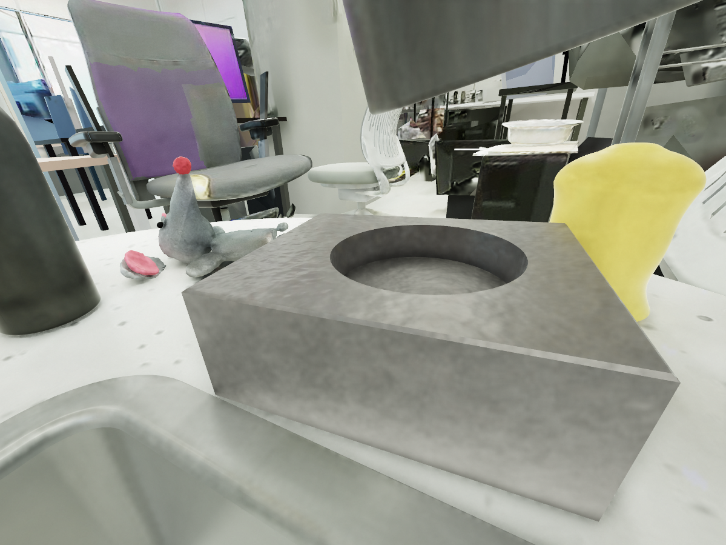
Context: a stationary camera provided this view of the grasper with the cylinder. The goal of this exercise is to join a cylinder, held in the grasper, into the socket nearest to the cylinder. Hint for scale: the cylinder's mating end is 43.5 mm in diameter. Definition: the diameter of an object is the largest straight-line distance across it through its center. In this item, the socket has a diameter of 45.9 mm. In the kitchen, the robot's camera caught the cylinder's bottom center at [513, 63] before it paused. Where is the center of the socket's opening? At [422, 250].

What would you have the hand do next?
Tilt the cylinder's rear end 13° right and 6° to the far side, pivoting on its bottom. Shift the cylinder 12.5 mm left and 13.7 mm to the far side. Then slide it straight in.

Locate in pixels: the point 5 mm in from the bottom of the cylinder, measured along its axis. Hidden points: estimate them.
[511, 21]

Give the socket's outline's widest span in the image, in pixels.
198 px

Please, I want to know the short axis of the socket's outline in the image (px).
70 px

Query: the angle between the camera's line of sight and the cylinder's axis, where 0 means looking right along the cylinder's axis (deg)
89°

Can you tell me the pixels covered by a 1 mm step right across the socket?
4.2

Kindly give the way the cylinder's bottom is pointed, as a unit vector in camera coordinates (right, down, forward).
[0.31, 0.83, 0.46]

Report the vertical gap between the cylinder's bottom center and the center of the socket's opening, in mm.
34.8 mm

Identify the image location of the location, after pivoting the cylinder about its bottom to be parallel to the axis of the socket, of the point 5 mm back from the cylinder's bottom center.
[520, 19]

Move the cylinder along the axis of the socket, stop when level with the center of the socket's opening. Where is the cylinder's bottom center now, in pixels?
[479, 278]
